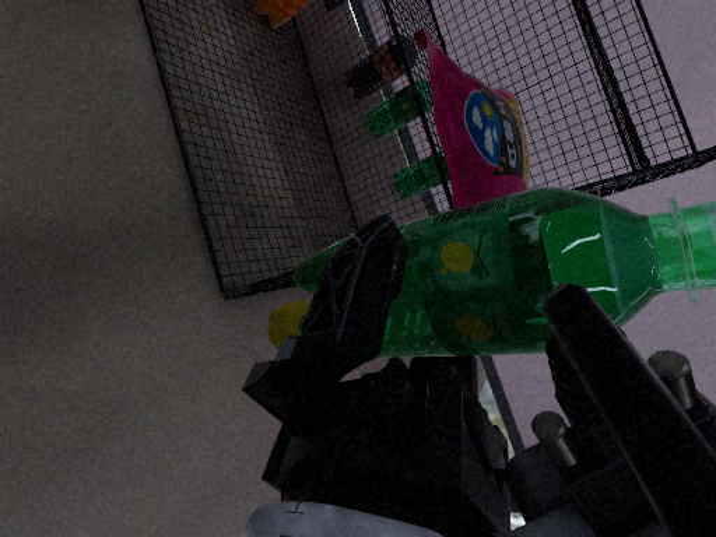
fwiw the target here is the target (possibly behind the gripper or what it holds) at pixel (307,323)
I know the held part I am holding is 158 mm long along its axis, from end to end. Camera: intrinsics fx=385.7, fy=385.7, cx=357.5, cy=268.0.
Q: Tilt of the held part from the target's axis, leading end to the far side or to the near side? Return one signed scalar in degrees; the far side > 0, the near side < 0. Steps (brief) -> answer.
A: If it were straight, the held part would be seen about 50° from end-on
It's seen about 49° from end-on
Its tail end leans 50 - 49 = 1° to the near side, so its leading end points to the far side
Answer: 1
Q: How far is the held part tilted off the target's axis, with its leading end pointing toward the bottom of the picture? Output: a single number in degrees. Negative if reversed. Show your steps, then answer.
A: Leading end at (326, 302)
50 mm back along its center line: (411, 289)
If it were straight, that would be at (409, 276)
The difference has a component of 13.5 px toward the bottom of the picture
At about 2.27 px/mm, that's 13.5 / 2.27 = 5.9 mm
Its tail end leans asin(5.9 / 50) = 7° that way, so its leading end points toward the top of the picture
Answer: -7
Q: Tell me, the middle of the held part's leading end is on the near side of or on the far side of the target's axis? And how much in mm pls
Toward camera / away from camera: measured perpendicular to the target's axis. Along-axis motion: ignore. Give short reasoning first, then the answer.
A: Leading end at (326, 302), target at (307, 323)
Gap along the axis ≈ 27.2 mm
Pushed straight on, it lands at (290, 313)
Its miss has a component of 13.5 px to the near side
Scale that way ≈ 1.26 px/mm
Offset = 13.5 / 1.26 = 10.7 mm
Answer: Near side, 10.7 mm
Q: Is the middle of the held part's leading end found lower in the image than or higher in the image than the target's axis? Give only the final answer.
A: Higher
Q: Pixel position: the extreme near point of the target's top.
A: (289, 329)
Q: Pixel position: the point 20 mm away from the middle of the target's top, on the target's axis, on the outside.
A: (333, 316)
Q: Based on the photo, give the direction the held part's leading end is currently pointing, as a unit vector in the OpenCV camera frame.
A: [-0.80, 0.16, 0.58]
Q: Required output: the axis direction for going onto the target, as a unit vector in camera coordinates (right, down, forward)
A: [-0.78, 0.28, 0.55]
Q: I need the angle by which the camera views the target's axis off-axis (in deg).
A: 47 deg
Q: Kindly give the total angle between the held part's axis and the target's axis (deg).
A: 7 deg
